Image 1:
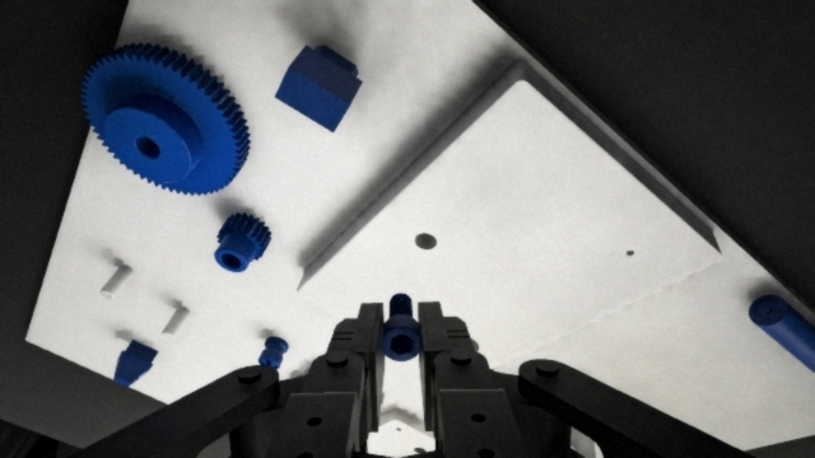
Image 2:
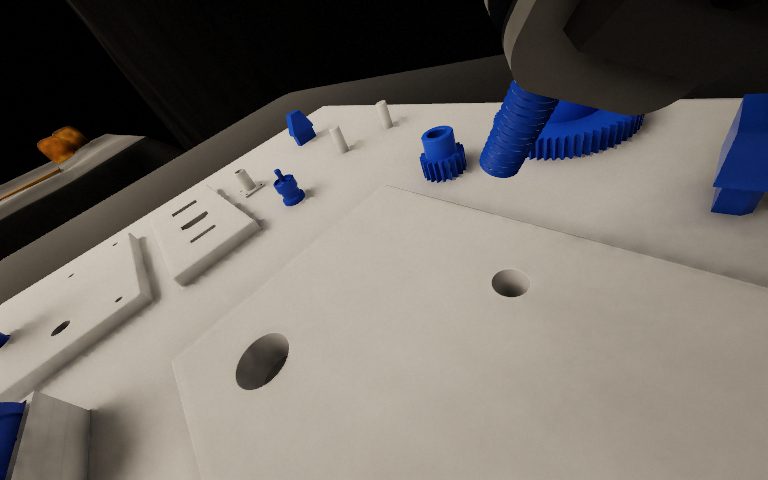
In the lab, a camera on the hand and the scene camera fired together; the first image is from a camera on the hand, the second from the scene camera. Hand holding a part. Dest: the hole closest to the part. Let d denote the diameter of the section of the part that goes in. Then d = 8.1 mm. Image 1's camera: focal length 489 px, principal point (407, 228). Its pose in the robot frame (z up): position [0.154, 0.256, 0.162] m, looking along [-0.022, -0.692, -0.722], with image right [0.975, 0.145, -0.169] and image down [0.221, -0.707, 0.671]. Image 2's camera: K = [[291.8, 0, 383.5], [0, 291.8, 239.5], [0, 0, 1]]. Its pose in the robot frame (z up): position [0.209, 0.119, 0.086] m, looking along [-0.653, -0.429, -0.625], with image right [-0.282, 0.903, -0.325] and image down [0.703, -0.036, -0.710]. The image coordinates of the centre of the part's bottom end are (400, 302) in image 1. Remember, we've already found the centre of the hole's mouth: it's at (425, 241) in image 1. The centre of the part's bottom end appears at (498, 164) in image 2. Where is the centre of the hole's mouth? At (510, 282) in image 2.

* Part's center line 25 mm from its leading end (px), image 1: (401, 339)
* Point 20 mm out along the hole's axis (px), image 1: (418, 278)
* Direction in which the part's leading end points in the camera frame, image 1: [-0.02, -0.32, 0.95]
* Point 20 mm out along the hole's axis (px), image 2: (505, 225)
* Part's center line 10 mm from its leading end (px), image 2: (521, 119)
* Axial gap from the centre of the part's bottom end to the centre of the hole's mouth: 33 mm
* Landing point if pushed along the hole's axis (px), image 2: (508, 269)
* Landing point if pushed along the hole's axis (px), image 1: (415, 240)
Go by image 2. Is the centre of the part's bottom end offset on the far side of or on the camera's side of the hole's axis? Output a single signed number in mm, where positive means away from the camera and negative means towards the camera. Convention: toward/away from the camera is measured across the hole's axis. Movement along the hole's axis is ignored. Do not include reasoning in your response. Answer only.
+4
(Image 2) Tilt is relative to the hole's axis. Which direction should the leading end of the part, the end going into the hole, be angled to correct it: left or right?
right
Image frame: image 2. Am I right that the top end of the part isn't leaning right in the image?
No
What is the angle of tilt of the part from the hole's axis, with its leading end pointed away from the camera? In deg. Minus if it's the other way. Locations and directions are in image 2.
+9
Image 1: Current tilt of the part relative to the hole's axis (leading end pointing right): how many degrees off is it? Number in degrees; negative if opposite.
-7
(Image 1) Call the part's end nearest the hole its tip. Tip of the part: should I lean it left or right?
Right.
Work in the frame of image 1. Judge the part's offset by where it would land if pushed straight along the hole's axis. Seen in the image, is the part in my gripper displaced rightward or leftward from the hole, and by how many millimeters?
Leftward, 4 mm
